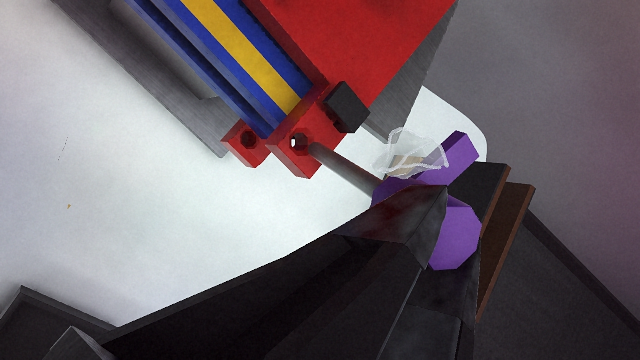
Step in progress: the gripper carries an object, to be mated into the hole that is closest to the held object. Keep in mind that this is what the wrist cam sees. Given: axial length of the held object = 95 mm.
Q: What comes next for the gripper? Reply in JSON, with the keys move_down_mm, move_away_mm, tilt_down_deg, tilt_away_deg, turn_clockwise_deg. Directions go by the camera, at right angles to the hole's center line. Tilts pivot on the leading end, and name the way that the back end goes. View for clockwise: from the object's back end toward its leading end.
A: {"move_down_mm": -1.7, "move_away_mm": -4.0, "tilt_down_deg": -11, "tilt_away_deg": 7, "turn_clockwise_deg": 0}

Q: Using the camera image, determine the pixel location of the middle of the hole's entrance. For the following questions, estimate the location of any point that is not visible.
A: (301, 141)

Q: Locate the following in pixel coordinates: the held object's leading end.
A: (310, 146)

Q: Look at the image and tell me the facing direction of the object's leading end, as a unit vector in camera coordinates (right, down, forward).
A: [-0.36, -0.29, 0.89]

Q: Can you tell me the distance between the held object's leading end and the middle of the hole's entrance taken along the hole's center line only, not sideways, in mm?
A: 0.6 mm

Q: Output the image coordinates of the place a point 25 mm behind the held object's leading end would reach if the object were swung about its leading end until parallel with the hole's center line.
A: (343, 148)

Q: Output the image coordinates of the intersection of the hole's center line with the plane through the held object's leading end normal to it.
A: (302, 141)

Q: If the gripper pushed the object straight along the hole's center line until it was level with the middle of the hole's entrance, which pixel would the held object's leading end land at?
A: (310, 146)
